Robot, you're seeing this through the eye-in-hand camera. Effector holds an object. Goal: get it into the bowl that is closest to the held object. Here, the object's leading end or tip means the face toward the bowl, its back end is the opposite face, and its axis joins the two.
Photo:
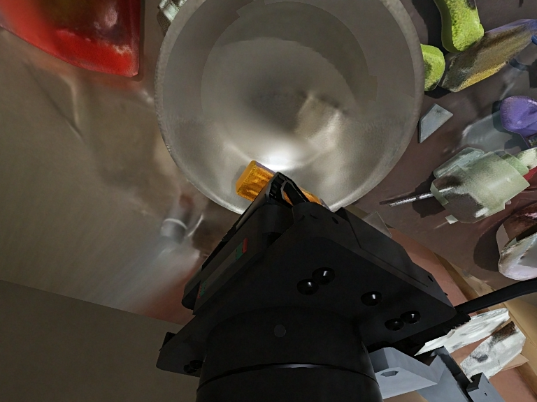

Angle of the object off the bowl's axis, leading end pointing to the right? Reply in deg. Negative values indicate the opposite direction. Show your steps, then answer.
Leading end at (288, 196)
10 mm back along its center line: (291, 204)
If it were straight, that would be at (289, 205)
The difference has a component of 2.3 px to the right
At about 1.37 px/mm, that's 2.3 / 1.37 = 1.7 mm
Its back end leans asin(1.7 / 10) = 10° that way, so its leading end points to the left
Answer: -10

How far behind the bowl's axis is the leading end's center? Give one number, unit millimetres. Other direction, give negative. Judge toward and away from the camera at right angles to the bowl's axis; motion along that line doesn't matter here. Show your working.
Leading end at (288, 196), bowl at (285, 134)
Gap along the axis ≈ 12.4 mm
Pushed straight in, it lands at (288, 186)
Its miss has a component of 52.6 px away from the viewer
Scale that way ≈ 1.16 px/mm
Offset = 52.6 / 1.16 = 45.3 mm
Answer: 45.3

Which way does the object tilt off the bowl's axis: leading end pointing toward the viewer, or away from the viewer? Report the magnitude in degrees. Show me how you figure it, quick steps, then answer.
If it were straight, the object would be seen about 40° from end-on
It's seen about 39° from end-on
Its back end leans 40 - 39 = 1° toward the viewer, so its leading end points away from the viewer
Answer: 1 degree away

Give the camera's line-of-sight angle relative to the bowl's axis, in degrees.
24

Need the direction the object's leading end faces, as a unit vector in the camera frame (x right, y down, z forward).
[-0.14, -0.61, 0.78]

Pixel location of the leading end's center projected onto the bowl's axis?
(285, 142)
